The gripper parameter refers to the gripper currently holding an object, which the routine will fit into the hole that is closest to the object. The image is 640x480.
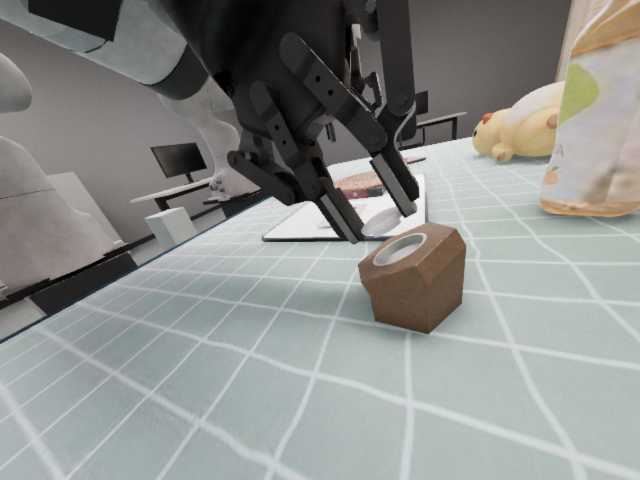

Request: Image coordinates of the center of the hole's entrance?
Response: (398, 248)
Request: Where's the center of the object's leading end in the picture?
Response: (387, 228)
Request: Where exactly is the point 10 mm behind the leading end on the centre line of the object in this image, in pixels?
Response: (378, 215)
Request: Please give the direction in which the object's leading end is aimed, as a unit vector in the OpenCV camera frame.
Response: [0.56, 0.83, 0.08]
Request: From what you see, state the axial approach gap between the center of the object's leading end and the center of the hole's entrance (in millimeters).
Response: 15.9 mm
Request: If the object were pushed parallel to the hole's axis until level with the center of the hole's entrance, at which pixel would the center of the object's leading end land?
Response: (400, 249)
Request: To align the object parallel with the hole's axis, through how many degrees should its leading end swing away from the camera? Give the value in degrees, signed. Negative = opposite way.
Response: 1
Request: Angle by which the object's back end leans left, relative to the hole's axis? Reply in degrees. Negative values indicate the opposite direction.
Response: 0
